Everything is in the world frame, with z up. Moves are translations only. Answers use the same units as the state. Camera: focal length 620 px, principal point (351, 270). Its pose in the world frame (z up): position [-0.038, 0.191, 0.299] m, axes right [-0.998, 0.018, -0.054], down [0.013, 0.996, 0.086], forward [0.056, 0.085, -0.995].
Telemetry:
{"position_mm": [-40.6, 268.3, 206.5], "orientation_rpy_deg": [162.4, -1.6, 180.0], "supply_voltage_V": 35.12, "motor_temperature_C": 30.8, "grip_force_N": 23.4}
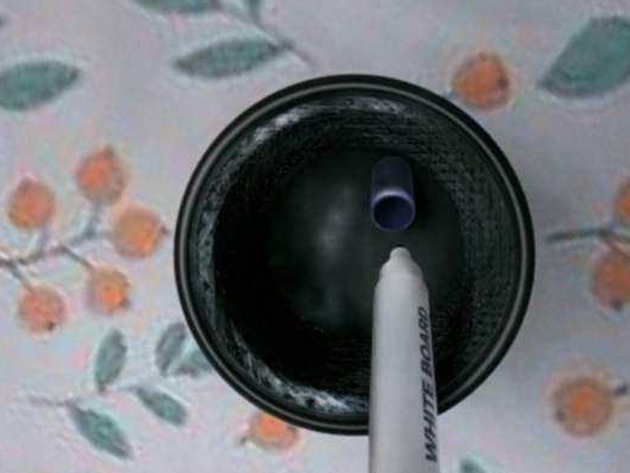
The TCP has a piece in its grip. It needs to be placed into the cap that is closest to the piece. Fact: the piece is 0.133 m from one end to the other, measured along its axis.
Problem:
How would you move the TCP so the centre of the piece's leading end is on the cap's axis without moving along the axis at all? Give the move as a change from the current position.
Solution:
[2.0, 1.6, -1.0]
